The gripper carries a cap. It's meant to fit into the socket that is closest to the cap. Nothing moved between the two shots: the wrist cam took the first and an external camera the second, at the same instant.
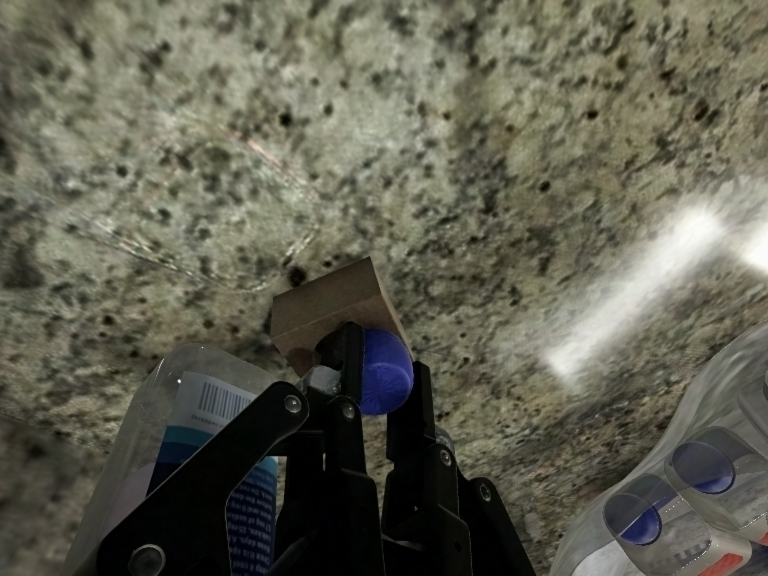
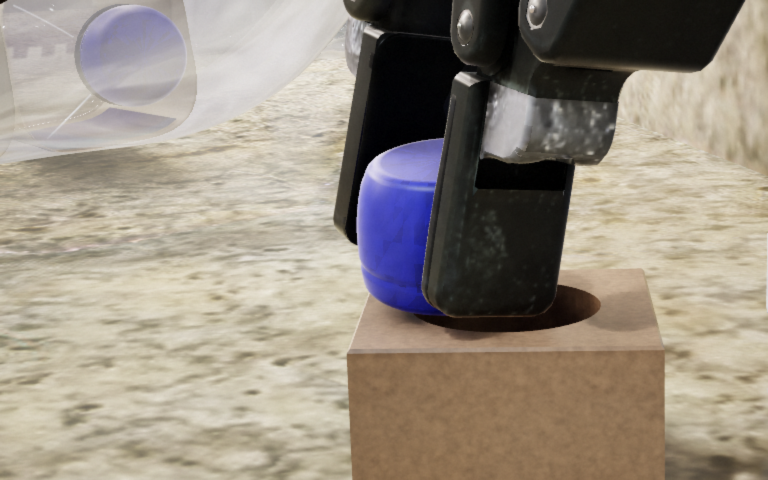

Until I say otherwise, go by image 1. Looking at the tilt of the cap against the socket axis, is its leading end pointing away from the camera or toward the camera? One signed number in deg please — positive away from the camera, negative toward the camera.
8.8
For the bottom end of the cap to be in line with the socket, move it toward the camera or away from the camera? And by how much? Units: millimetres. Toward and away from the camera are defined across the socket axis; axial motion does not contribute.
0.1 mm away
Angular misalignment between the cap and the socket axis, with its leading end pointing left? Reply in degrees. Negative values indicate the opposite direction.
-0.9
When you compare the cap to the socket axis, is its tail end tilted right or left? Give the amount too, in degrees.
0.9° left
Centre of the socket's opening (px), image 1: [349, 355]
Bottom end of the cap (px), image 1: [371, 356]
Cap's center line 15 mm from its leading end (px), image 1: [375, 377]
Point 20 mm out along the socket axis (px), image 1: [355, 390]
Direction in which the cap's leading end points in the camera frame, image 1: [-0.15, -0.42, 0.89]
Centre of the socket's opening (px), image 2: [505, 305]
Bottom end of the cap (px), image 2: [452, 284]
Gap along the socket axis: 3.2 mm
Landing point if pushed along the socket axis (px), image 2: [452, 302]
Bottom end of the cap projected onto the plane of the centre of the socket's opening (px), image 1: [370, 351]
